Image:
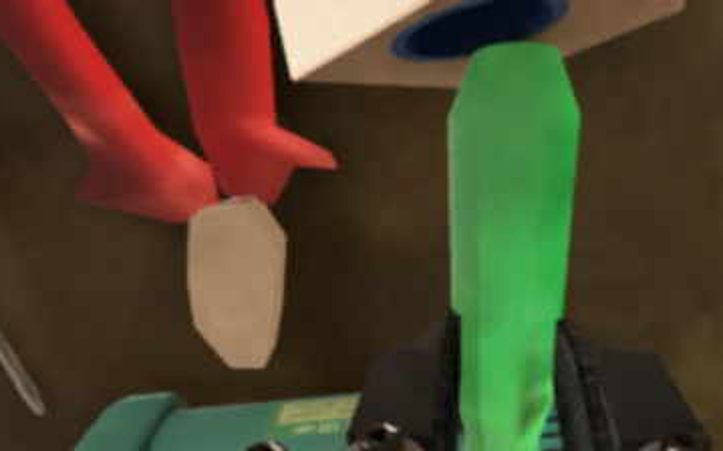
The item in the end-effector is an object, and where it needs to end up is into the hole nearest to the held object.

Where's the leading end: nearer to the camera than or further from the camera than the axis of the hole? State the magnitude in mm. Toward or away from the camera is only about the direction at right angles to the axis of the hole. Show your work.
Leading end at (515, 53), hole at (478, 31)
Gap along the axis ≈ 2.9 mm
Pushed straight in, it lands at (513, 36)
Its miss has a component of 13.9 px further from the camera
Scale that way ≈ 1.63 px/mm
Offset = 13.9 / 1.63 = 8.5 mm
Final answer: 8.5 mm further

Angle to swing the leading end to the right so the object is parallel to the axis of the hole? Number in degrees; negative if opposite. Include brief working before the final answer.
Leading end at (515, 53)
50 mm back along its center line: (506, 320)
If it were straight, that would be at (549, 317)
The difference has a component of 43.9 px to the left
At about 4.82 px/mm, that's 43.9 / 4.82 = 9.1 mm
Its tail end leans asin(9.1 / 50) = 10° that way, so its leading end points to the right
Final answer: -10

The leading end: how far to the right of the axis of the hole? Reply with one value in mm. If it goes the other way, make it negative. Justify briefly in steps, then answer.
Leading end at (515, 53), hole at (478, 31)
Gap along the axis ≈ 2.9 mm
Pushed straight in, it lands at (513, 36)
Its miss has a component of 34.3 px to the right
Scale that way ≈ 5.71 px/mm
Offset = 34.3 / 5.71 = 6.0 mm
Final answer: +6.0

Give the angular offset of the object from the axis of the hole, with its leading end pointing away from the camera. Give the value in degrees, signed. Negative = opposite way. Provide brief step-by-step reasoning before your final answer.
If it were straight, the object would be seen about 77° from end-on
It's seen about 77° from end-on
Its tail end leans 77 - 77 = 0°
Final answer: 0
